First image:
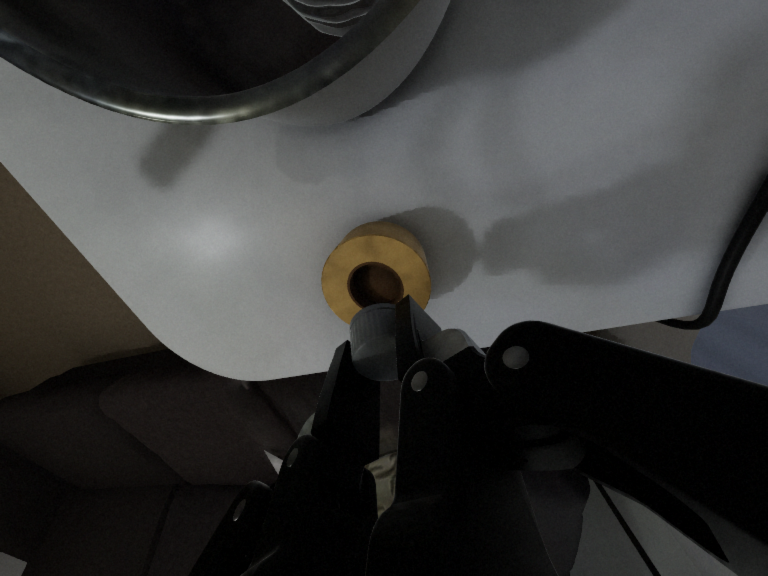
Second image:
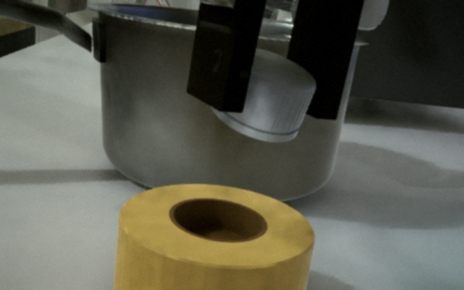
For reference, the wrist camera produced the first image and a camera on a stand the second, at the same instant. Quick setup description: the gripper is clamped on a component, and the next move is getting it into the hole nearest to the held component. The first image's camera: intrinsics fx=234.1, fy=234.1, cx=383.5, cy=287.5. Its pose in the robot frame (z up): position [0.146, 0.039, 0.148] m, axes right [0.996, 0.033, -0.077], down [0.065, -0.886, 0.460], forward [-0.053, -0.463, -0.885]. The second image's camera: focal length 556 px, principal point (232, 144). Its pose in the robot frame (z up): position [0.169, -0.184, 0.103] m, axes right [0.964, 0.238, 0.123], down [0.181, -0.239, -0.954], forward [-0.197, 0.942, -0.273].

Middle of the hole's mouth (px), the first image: (375, 289)
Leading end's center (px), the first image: (382, 328)
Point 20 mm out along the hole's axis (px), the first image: (370, 308)
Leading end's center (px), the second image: (253, 115)
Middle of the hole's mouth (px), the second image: (218, 218)
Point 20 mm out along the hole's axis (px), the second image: (225, 159)
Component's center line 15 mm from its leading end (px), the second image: (270, 70)
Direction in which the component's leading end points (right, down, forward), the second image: [-0.30, 0.83, 0.47]
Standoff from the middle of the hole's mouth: 35.2 mm
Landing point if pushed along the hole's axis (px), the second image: (239, 222)
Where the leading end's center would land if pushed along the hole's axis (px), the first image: (387, 289)
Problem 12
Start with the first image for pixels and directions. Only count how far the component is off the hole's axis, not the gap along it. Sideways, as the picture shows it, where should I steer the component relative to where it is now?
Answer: Further left
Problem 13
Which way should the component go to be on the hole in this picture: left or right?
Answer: left
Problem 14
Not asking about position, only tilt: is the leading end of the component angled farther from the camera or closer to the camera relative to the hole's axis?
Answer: Closer
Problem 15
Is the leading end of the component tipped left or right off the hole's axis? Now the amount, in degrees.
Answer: Left, 15 degrees
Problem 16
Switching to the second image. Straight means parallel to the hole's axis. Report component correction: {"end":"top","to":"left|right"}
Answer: {"end":"top","to":"left"}
